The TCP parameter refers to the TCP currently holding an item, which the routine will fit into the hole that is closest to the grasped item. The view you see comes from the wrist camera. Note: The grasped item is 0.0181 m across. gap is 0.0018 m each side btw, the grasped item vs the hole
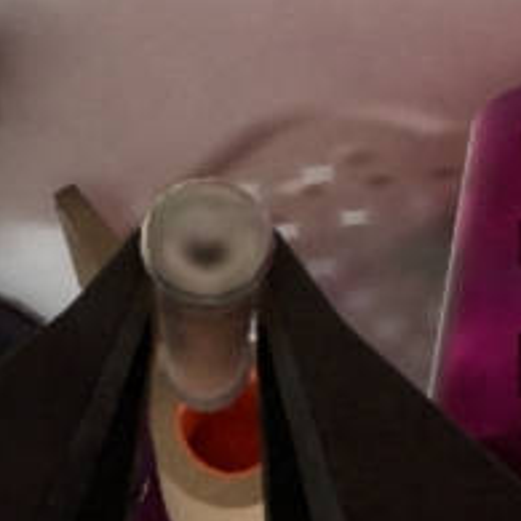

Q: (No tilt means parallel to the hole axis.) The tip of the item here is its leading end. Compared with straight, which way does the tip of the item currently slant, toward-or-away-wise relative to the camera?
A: Away from the camera

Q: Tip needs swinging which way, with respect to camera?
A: Toward the camera.

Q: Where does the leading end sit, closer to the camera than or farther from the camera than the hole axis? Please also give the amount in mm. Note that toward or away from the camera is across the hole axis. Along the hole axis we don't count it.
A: farther, 2.5 mm

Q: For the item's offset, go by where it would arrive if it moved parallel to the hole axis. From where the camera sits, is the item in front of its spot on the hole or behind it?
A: behind

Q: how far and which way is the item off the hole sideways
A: 5.2 mm left

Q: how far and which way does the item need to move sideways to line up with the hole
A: 5.2 mm right
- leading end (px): [205, 360]
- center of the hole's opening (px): [230, 415]
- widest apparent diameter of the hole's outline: 109 px
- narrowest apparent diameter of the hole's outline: 99 px
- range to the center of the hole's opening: 16.4 cm
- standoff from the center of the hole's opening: 23.4 mm
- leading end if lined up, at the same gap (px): [232, 374]
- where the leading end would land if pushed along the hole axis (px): [206, 402]
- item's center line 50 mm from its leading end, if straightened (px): [202, 221]
